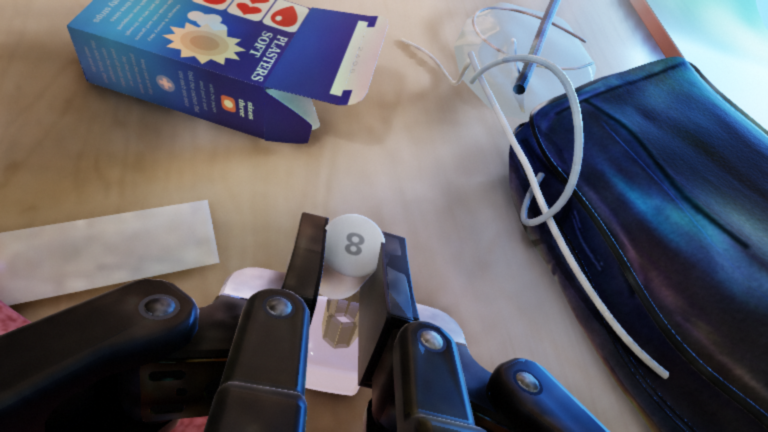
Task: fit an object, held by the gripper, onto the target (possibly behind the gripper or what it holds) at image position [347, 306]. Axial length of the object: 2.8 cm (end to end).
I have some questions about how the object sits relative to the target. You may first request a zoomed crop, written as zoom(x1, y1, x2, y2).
zoom(260, 170, 460, 370)
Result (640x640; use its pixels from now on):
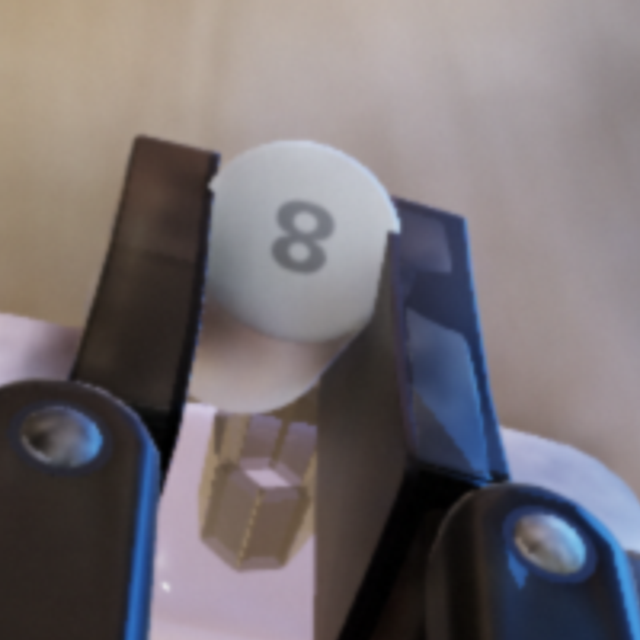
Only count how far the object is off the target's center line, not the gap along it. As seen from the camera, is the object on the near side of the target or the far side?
far
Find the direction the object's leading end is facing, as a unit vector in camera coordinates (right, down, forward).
[-0.26, 0.36, 0.90]
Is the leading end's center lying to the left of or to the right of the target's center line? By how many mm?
left, 6 mm
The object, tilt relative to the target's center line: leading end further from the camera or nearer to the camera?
further
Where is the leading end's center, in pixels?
[244, 323]
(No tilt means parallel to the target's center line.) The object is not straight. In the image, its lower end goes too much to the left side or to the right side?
left
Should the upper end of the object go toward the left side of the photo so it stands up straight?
Yes
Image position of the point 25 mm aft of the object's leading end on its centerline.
[295, 246]
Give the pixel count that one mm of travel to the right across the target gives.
10.2
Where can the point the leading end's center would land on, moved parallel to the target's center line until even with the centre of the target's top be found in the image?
[239, 348]
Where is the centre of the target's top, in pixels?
[280, 437]
